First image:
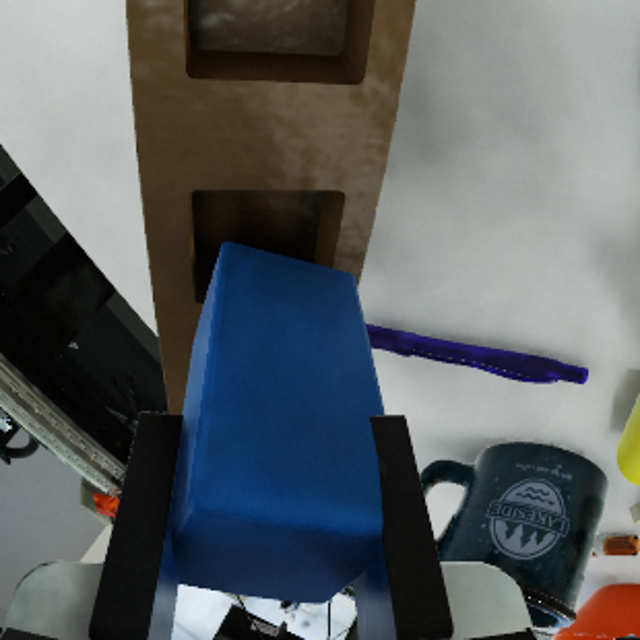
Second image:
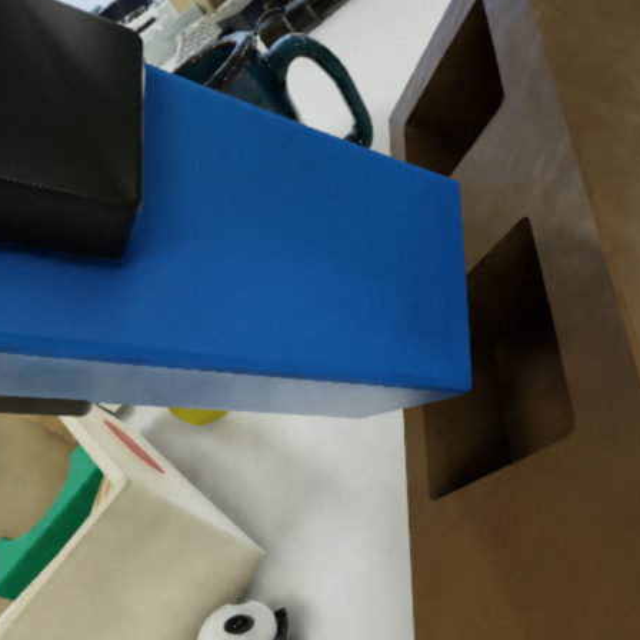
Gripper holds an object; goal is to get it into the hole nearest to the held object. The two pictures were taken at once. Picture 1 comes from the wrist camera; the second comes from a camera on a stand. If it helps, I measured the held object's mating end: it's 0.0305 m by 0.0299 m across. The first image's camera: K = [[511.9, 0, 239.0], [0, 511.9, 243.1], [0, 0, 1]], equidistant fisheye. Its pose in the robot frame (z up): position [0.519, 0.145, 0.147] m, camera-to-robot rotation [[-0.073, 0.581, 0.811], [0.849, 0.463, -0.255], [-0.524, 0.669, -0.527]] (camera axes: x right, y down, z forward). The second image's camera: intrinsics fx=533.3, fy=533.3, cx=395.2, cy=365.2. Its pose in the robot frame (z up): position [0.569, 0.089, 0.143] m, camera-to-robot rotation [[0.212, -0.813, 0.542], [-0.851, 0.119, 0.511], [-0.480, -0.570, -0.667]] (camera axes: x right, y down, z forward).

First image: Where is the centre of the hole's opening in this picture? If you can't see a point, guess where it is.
(264, 252)
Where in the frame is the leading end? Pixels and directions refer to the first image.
(270, 310)
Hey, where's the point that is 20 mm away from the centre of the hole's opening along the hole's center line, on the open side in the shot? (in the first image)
(273, 315)
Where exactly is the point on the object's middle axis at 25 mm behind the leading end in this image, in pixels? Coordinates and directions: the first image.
(271, 394)
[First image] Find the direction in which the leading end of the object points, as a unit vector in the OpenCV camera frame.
[0.04, -0.52, 0.85]
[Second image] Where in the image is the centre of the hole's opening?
(476, 365)
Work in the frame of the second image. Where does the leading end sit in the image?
(404, 310)
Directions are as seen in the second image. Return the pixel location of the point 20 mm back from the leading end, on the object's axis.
(278, 286)
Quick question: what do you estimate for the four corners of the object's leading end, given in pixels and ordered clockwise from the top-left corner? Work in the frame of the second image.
(356, 254), (462, 172), (475, 392), (357, 421)
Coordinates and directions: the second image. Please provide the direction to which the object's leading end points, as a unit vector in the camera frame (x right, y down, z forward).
[0.84, 0.10, 0.53]
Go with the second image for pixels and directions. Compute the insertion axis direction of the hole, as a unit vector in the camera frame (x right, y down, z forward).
[0.90, 0.18, 0.40]
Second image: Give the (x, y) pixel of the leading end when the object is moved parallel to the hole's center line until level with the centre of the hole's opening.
(468, 326)
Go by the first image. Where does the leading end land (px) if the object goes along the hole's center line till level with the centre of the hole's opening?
(265, 275)
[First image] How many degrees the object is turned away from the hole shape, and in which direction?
14° clockwise
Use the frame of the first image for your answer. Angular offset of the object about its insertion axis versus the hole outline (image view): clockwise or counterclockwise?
clockwise
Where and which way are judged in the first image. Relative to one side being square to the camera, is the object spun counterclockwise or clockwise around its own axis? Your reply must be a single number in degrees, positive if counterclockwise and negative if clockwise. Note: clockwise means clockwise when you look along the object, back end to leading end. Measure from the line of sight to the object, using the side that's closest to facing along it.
-18
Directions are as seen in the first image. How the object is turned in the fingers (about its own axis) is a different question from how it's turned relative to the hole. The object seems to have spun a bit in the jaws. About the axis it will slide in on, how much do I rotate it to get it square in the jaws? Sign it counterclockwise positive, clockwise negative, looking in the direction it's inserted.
15°
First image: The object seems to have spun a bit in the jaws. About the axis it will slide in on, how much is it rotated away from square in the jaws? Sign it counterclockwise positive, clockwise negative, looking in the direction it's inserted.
-15°
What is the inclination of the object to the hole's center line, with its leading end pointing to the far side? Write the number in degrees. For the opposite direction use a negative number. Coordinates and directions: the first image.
8
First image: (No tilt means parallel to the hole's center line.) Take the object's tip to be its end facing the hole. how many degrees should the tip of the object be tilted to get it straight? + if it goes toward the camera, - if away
+8°
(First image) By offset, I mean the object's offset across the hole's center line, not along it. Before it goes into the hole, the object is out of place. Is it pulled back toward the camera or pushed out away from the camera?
Pushed out
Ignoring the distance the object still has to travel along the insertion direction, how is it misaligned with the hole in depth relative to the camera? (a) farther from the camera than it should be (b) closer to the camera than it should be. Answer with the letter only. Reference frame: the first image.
a
